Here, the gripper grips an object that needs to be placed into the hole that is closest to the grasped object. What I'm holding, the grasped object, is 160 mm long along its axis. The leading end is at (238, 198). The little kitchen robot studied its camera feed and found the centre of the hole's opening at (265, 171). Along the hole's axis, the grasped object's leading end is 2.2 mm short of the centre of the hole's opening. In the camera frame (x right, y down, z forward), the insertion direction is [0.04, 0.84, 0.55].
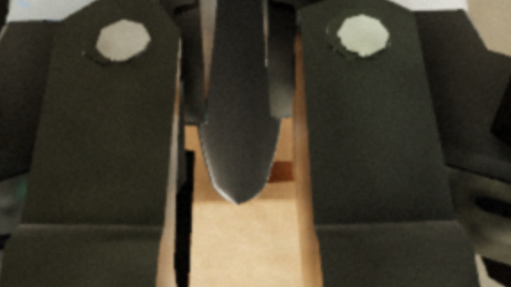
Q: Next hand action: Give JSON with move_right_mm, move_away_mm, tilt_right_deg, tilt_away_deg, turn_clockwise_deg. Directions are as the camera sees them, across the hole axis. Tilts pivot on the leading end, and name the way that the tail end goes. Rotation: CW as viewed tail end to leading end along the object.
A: {"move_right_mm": 4.3, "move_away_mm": 8.0, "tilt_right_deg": -1, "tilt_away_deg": 0, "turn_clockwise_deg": 0}
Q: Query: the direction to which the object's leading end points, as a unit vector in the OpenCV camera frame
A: [0.02, 0.84, 0.55]
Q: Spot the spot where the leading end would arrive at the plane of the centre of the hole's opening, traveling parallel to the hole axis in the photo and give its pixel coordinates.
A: (239, 209)
